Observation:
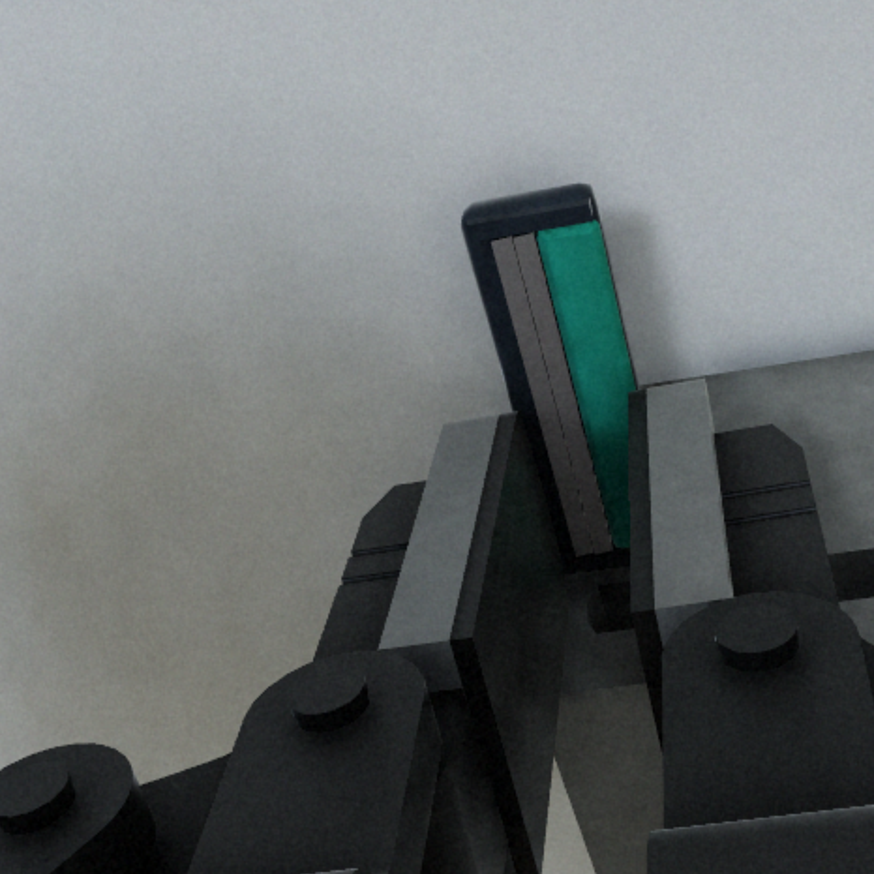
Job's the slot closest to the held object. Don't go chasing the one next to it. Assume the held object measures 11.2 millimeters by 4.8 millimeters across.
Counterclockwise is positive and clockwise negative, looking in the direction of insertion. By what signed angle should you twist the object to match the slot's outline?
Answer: +1.9°
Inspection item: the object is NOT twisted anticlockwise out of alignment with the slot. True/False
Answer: True
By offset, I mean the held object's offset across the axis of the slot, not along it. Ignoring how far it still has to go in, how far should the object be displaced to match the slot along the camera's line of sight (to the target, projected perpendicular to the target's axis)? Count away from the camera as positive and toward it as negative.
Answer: -3.3 mm
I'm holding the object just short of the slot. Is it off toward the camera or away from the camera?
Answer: It's off away from the camera.
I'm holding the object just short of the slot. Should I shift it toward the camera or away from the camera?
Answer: I should shift it toward the camera.
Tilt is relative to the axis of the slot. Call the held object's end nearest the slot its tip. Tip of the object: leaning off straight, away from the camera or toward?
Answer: Toward
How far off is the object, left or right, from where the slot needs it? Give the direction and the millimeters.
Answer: 2.0 mm left
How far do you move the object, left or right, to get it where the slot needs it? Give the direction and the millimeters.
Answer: 2.0 mm right
